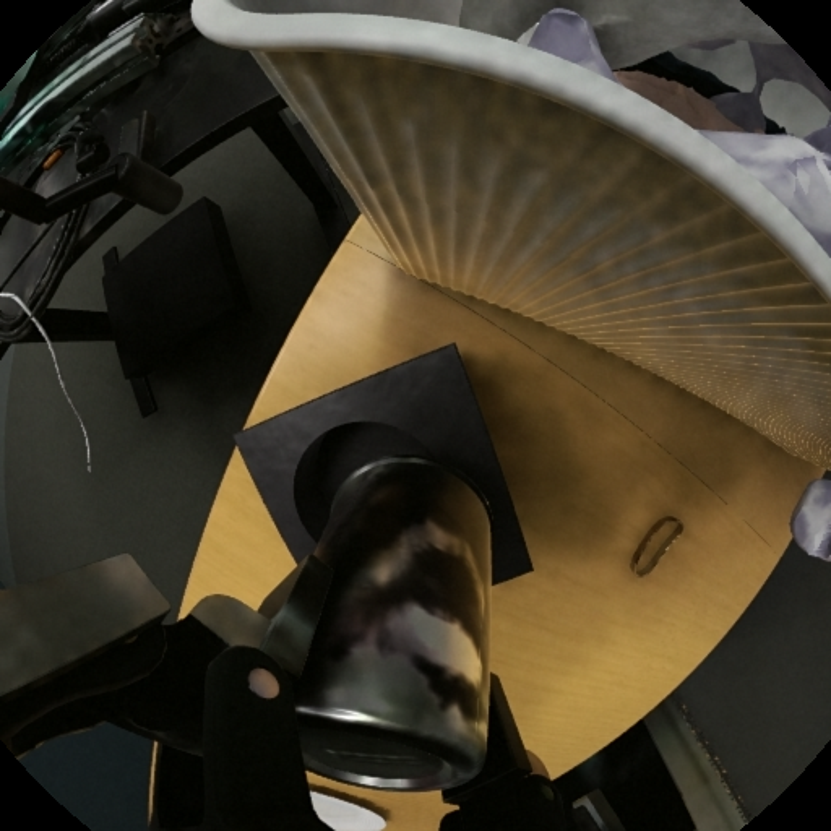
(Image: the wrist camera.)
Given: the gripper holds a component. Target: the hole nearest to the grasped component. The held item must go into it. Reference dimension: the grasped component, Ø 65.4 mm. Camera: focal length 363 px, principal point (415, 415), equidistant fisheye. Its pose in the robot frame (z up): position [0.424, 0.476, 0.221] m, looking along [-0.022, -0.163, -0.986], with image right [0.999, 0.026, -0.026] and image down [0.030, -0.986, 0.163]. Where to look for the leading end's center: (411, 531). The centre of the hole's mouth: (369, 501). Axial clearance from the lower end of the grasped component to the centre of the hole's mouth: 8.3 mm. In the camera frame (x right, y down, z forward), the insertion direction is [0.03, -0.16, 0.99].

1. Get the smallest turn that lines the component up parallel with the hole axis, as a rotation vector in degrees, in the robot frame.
[-7, 4, 0]
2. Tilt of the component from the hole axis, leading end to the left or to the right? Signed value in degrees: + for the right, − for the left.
+3
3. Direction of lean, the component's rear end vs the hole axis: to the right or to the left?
Left
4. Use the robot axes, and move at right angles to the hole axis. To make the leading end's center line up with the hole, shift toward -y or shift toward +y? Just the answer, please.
+y
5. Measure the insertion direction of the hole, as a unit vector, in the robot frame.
[0.00, 0.00, -1.00]
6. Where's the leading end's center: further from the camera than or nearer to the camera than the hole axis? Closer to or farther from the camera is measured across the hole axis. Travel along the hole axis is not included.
Further
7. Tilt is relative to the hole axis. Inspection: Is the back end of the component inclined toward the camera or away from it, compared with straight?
The back end is inclined 7° away from the camera.
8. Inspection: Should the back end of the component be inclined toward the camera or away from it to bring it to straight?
The back end should be inclined 7° toward the camera.
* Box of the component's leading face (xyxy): [331, 454, 493, 591]
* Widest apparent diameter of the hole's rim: 159 px
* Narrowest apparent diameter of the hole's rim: 143 px
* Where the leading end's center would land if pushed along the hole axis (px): (411, 522)
